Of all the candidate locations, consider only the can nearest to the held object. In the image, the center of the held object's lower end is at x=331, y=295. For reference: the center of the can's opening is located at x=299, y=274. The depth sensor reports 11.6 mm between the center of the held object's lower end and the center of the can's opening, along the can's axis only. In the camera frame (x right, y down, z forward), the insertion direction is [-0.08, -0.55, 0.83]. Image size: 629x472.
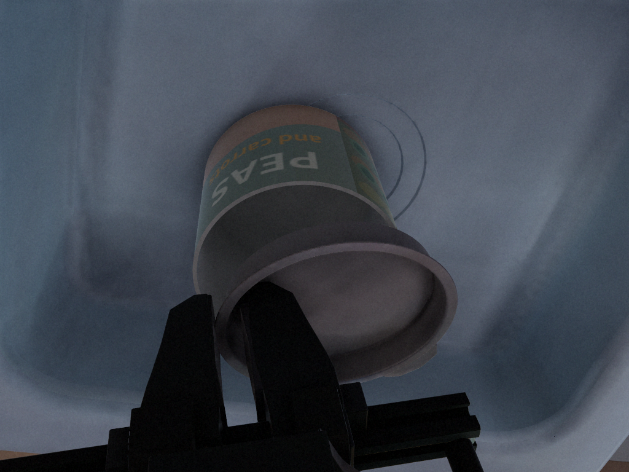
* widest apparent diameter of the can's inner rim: 204 px
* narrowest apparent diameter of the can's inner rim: 163 px

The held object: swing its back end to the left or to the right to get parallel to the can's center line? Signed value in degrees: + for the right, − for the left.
-3

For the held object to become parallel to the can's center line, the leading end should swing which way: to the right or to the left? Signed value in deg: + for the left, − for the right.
-3
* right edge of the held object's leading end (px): x=434, y=277
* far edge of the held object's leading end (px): x=336, y=352
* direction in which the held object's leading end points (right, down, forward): [-0.15, -0.72, 0.67]
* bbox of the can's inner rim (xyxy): [196, 185, 400, 349]
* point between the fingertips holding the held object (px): x=229, y=326
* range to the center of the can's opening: 18.9 cm

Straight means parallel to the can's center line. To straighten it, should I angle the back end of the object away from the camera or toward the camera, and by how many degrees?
Toward the camera, 14 degrees

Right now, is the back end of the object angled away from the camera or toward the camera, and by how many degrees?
Away from the camera, 14 degrees
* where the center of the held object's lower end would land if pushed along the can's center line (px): x=327, y=271
